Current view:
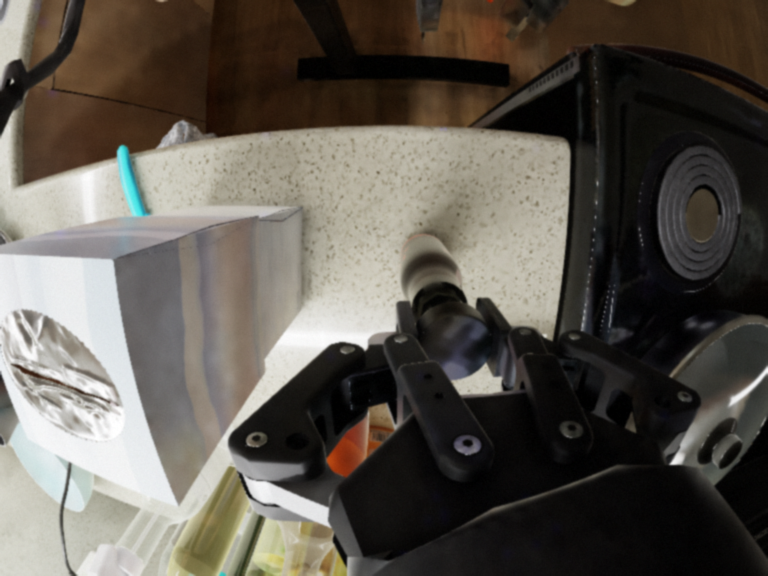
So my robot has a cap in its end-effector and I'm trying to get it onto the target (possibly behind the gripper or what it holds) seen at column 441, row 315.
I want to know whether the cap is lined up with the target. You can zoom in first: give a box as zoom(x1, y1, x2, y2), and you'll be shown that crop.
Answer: zoom(360, 230, 530, 400)
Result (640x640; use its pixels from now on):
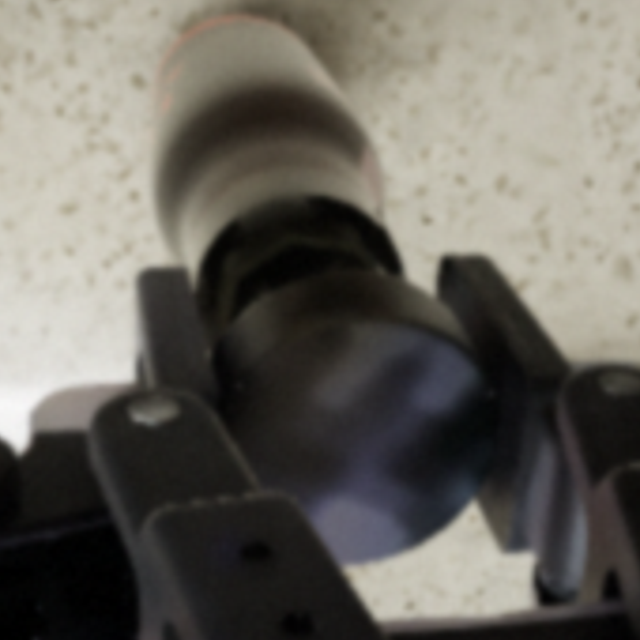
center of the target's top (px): (308, 321)
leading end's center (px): (337, 393)
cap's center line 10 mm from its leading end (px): (354, 440)
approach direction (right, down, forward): [0.04, -0.28, 0.96]
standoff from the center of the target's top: 39.8 mm
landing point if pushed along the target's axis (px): (301, 281)
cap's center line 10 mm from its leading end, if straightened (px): (348, 430)

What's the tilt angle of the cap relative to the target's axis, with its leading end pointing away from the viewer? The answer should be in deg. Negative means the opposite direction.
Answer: -9

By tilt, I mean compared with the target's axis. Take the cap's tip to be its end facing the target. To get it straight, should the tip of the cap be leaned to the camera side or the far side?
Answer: Lean it 9° to the far side.

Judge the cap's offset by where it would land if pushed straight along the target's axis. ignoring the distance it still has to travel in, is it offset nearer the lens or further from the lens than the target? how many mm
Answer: nearer the lens, 6.1 mm

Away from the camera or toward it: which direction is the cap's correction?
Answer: Away from the camera.
